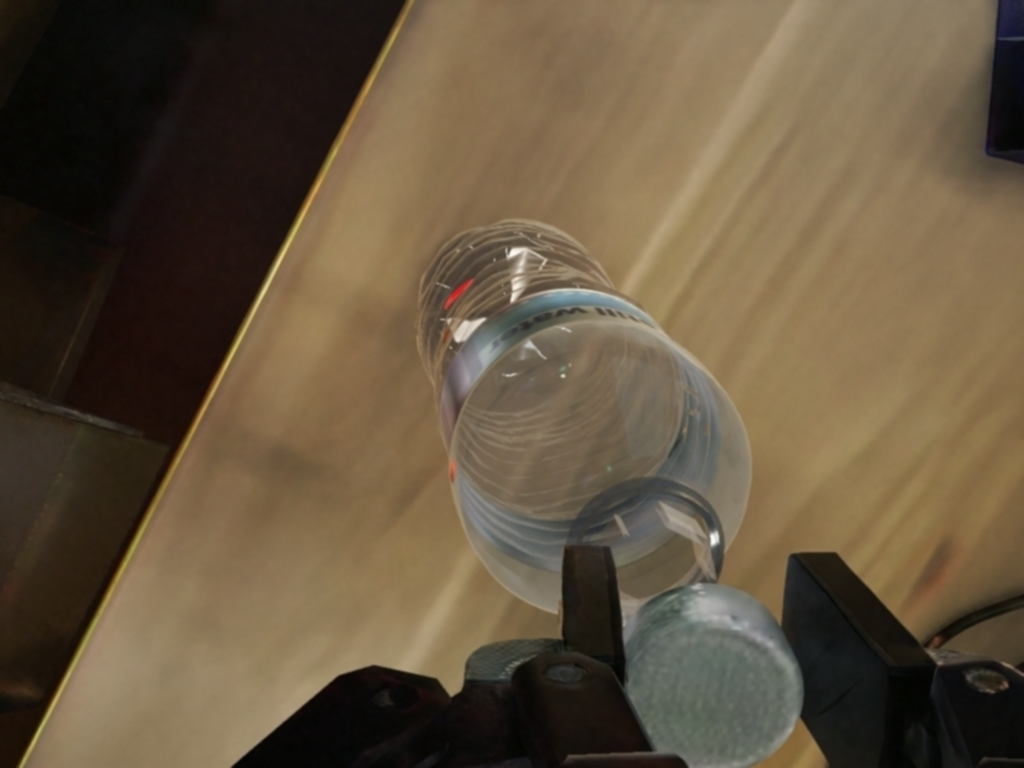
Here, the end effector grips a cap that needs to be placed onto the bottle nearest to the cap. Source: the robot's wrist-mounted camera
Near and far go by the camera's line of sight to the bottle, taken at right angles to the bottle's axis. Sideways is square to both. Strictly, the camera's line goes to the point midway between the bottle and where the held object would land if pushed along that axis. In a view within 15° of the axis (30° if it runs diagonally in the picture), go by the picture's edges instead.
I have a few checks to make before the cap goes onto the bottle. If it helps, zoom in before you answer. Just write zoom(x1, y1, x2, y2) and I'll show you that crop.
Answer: zoom(510, 358, 920, 768)
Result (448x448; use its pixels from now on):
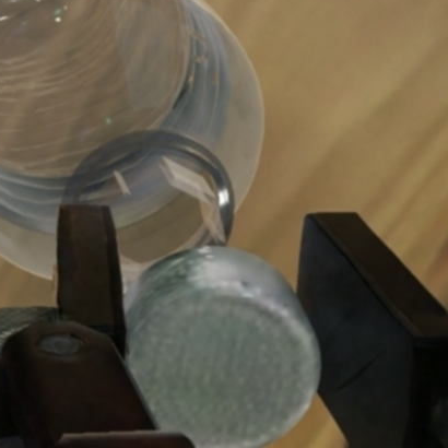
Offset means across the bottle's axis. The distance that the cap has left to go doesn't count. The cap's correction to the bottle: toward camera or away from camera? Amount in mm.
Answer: Away from camera, 3.1 mm.
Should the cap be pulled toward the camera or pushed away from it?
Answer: pushed
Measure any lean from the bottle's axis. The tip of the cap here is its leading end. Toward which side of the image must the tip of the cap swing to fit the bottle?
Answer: Left
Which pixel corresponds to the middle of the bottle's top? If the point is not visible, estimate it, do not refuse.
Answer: (161, 238)
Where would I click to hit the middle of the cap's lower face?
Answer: (207, 331)
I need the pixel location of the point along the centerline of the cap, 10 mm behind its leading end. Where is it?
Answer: (222, 376)
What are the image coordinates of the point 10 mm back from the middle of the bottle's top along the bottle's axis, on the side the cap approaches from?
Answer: (178, 270)
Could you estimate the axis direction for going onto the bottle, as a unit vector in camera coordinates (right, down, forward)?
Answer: [-0.13, -0.32, 0.94]
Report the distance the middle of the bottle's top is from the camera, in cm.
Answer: 19.9 cm
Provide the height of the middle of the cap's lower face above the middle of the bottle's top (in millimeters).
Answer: 30.5
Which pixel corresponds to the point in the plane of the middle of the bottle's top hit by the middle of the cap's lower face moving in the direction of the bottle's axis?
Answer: (152, 224)
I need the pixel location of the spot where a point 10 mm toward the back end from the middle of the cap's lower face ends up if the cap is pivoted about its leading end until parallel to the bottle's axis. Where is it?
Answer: (230, 375)
